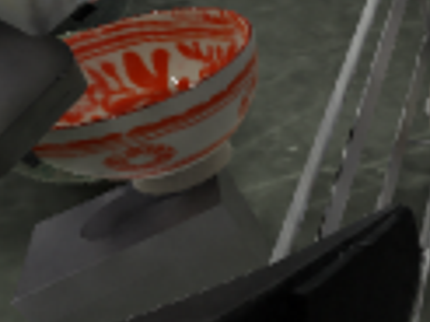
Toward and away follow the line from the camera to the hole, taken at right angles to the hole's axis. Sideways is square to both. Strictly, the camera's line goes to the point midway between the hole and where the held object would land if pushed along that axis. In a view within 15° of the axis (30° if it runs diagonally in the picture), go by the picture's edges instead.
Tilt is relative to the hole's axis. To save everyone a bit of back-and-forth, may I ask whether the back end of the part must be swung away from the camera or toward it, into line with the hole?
Away
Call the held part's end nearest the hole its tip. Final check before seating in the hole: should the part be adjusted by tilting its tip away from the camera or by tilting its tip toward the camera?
It should be adjusted by tilting its tip 10° toward the camera.
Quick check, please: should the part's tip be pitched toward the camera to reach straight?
Yes
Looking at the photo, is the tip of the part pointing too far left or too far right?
It's pointing too far left.
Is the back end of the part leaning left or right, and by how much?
Right, 4°
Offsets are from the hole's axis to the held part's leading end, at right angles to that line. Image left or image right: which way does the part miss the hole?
Image right
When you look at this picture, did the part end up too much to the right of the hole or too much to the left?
right
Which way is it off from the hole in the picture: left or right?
Right
